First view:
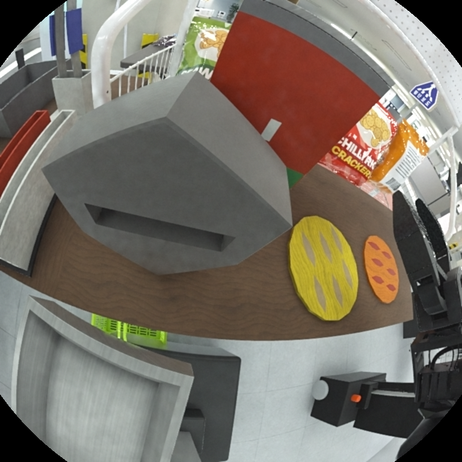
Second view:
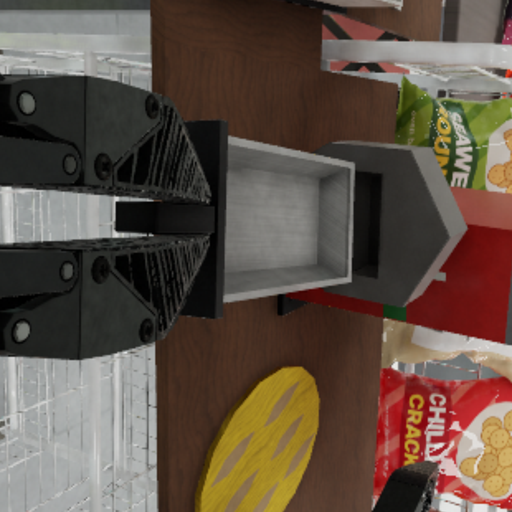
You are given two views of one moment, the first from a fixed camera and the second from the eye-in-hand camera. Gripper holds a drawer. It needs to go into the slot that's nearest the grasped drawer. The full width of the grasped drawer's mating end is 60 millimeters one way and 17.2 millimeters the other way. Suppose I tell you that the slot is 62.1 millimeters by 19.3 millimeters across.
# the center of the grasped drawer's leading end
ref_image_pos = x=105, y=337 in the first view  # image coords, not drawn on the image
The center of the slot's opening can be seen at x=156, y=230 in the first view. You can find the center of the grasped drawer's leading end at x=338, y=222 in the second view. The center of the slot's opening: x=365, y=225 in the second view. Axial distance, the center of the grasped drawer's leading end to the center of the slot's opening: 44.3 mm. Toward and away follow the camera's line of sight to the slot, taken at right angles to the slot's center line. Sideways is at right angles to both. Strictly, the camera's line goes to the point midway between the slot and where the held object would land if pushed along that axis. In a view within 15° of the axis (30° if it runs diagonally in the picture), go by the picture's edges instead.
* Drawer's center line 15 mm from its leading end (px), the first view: x=95, y=375
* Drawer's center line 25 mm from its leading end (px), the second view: x=311, y=221
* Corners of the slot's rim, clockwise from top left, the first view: x=83, y=202, x=236, y=237, x=221, y=252, x=96, y=224
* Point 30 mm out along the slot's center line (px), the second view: x=338, y=234
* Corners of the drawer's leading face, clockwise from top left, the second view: x=325, y=163, x=355, y=162, x=351, y=282, x=322, y=280

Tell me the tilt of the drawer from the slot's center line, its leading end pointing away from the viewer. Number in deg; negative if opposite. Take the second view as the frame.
4

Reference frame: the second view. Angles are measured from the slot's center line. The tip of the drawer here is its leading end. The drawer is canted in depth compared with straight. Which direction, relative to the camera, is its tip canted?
Away from the camera
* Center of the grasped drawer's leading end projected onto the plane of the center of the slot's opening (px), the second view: x=378, y=209

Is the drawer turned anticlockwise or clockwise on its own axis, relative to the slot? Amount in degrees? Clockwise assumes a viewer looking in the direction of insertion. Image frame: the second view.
6 deg anticlockwise

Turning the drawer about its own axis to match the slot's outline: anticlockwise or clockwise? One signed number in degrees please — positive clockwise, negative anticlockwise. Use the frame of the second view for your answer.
6
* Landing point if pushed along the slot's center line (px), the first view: x=131, y=215

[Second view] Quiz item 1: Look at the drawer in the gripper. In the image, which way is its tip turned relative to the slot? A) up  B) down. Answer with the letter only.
B

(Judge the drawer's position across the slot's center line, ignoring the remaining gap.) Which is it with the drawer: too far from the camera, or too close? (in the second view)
Too close to the camera, 11 mm.

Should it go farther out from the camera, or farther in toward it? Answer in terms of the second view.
Farther out from the camera, 11 mm.
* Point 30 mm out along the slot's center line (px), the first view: x=141, y=303

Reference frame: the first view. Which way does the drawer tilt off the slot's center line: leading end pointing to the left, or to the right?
Right
